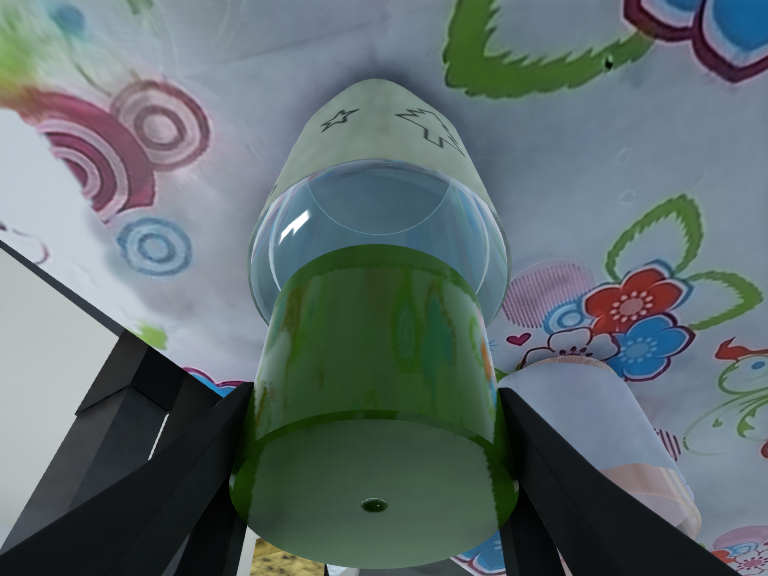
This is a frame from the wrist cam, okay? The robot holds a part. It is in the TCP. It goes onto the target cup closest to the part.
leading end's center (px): (377, 331)
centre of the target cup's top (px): (379, 290)
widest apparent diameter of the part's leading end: 210 px
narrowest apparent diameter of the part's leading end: 155 px
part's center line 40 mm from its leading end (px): (374, 478)
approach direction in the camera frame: [-0.01, -0.61, 0.79]
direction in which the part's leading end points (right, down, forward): [0.00, -0.62, 0.79]
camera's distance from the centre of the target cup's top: 12.9 cm
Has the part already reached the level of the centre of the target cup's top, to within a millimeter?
no
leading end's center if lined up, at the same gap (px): (379, 310)
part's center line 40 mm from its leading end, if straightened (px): (377, 477)
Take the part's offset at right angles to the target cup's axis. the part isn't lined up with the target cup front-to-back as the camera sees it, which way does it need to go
forward, toward the camera
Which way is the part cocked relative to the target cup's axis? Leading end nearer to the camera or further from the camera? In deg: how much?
nearer, 0.6°
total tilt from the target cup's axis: 0.9°
